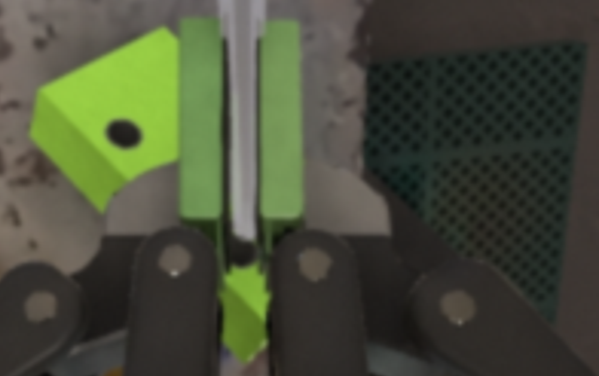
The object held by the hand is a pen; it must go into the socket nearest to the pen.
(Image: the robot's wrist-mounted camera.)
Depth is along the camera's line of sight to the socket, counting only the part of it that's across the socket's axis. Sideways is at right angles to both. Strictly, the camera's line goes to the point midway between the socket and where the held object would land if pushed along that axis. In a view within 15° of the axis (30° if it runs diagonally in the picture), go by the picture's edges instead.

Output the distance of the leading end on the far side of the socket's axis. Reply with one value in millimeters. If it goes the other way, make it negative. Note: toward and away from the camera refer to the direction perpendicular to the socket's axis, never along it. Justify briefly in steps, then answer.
Leading end at [247, 228], socket at [238, 250]
Gap along the axis ≈ 1.3 mm
Pushed straight in, it lands at [246, 231]
Its miss has a component of 20.2 px farther from the camera
Scale that way ≈ 3.15 px/mm
Offset = 20.2 / 3.15 = 6.4 mm
Answer: 6.4
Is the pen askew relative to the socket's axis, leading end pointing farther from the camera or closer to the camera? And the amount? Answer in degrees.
farther, 19 degrees
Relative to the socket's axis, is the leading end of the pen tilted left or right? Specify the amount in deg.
right, 12 degrees
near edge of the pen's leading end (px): [241, 241]
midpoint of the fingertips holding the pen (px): [244, 53]
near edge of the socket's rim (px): [231, 262]
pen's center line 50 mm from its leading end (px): [245, 127]
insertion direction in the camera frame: [-0.25, 0.53, 0.81]
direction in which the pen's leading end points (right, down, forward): [0.11, 0.40, 0.91]
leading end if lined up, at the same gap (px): [240, 247]
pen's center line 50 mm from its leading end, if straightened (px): [330, 96]
